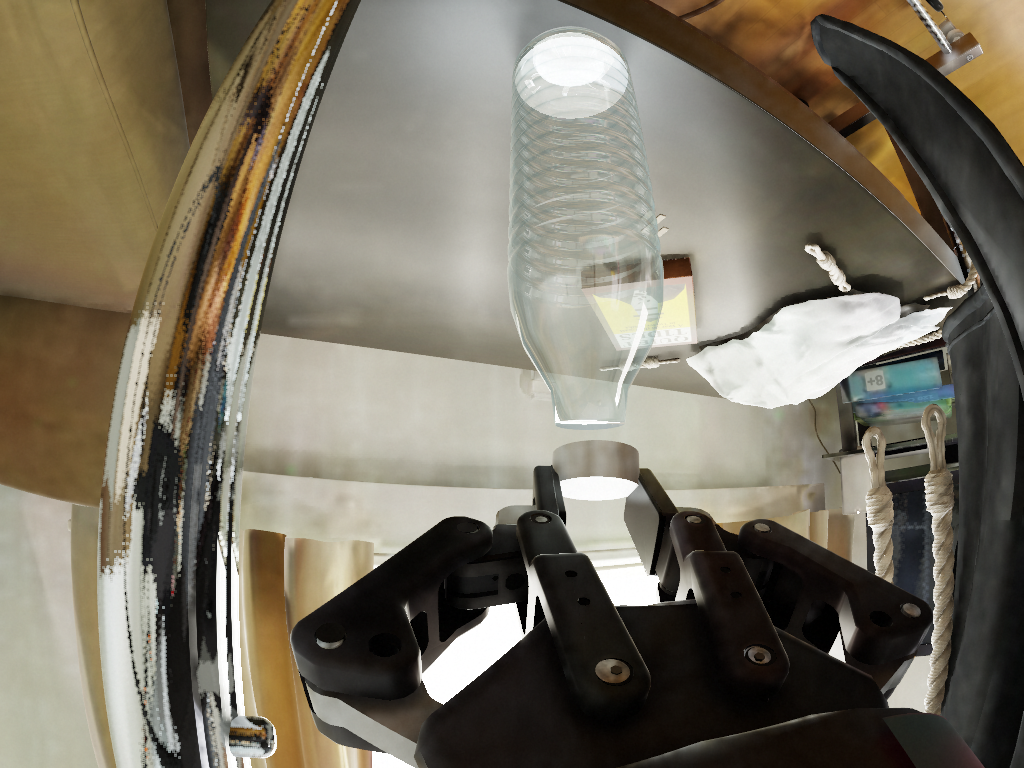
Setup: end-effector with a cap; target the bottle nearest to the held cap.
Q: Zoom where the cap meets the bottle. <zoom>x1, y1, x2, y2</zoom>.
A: <zoom>530, 380, 670, 520</zoom>
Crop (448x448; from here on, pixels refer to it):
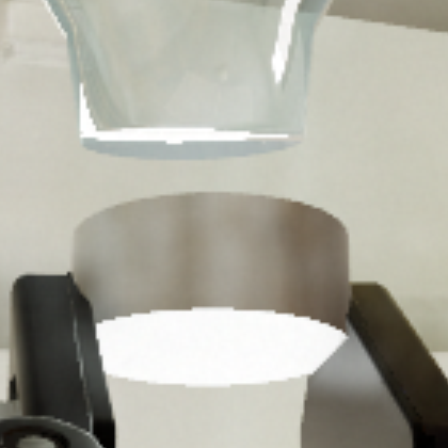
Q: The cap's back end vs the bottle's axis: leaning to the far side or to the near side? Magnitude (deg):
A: Near side, 13°
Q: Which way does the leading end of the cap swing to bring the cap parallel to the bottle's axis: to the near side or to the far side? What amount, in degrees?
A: Near side, 13°
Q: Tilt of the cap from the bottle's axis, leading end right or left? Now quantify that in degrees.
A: Right, 1°
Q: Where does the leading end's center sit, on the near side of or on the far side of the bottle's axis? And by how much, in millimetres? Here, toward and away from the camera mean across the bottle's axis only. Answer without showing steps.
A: Near side, 3.9 mm
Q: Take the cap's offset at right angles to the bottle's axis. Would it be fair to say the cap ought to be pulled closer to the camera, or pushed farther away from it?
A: pushed
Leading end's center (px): (210, 241)
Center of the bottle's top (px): (193, 141)
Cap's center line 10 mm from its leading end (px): (209, 332)
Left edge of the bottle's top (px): (78, 144)
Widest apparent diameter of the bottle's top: 228 px
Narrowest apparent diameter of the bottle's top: 41 px
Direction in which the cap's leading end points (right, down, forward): [0.06, -0.89, 0.46]
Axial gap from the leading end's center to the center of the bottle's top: 11.6 mm
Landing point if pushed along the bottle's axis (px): (208, 134)
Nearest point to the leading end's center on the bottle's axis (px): (194, 246)
